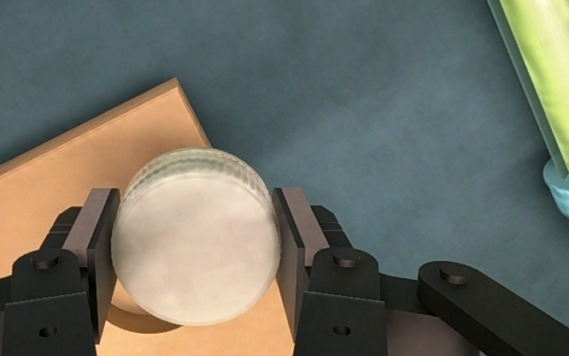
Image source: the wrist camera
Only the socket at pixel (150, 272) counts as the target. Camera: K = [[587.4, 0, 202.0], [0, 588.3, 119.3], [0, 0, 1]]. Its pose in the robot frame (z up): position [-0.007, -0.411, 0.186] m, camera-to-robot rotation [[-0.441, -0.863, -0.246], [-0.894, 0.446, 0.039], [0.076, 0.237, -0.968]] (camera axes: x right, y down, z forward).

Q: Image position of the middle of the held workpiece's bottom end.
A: [196, 221]

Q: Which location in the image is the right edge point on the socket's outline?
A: [220, 267]

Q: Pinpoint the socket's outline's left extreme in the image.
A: [80, 277]

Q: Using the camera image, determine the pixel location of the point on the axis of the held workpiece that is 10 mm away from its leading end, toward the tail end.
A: [196, 237]

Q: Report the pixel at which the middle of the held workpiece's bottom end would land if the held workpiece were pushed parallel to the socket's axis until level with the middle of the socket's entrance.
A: [191, 189]

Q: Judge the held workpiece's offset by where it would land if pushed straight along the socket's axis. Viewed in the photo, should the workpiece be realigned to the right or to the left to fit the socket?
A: Left

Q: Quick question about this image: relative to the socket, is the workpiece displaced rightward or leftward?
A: It's displaced rightward.

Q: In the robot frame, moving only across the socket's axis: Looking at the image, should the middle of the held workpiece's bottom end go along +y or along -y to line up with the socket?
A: +y

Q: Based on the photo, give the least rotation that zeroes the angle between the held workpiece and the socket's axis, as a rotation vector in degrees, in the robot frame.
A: [4, -2, 0]

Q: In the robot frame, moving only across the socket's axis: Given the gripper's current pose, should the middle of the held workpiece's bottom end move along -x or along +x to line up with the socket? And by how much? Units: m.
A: 0.019 m -x

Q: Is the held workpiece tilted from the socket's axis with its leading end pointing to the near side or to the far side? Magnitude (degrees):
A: 1 degree to the far side

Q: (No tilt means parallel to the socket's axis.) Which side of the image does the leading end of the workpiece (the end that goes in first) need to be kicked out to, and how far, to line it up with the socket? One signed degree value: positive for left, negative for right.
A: 5°

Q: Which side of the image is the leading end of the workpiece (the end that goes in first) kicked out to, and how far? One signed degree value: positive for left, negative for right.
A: -5°

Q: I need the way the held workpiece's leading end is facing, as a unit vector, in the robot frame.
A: [-0.04, -0.07, -1.00]

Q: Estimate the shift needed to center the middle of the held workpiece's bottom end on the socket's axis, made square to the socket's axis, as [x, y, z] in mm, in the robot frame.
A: [-18.6, 23.6, 0.0]

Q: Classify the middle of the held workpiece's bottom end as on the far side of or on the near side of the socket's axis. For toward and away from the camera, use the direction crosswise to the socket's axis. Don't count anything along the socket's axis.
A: near side

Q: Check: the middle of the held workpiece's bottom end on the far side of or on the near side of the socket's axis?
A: near side
